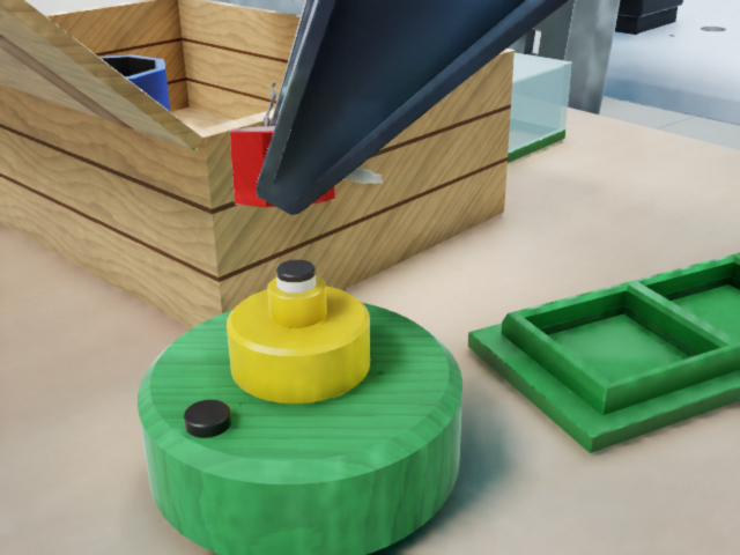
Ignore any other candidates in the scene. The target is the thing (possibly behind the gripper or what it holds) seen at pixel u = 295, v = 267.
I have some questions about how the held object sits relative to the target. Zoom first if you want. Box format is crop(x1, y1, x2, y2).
crop(190, 150, 340, 300)
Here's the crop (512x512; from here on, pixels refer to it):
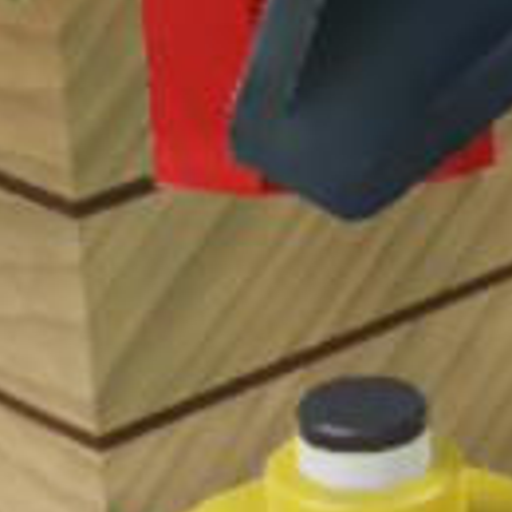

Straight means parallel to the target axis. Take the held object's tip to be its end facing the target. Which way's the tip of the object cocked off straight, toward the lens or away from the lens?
Toward

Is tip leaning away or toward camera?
toward

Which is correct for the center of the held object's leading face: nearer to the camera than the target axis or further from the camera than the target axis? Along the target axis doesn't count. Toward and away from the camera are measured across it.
further

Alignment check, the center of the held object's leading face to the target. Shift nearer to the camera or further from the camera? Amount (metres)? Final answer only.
nearer, 0.0064 m

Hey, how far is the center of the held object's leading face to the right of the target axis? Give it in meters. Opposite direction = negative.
-0.0016

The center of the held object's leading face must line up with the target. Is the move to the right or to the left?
right
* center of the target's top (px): [361, 401]
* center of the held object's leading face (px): [321, 173]
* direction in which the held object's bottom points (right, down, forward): [0.03, 0.97, 0.22]
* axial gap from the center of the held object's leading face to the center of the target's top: 0.0121 m
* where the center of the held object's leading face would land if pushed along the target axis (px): [332, 358]
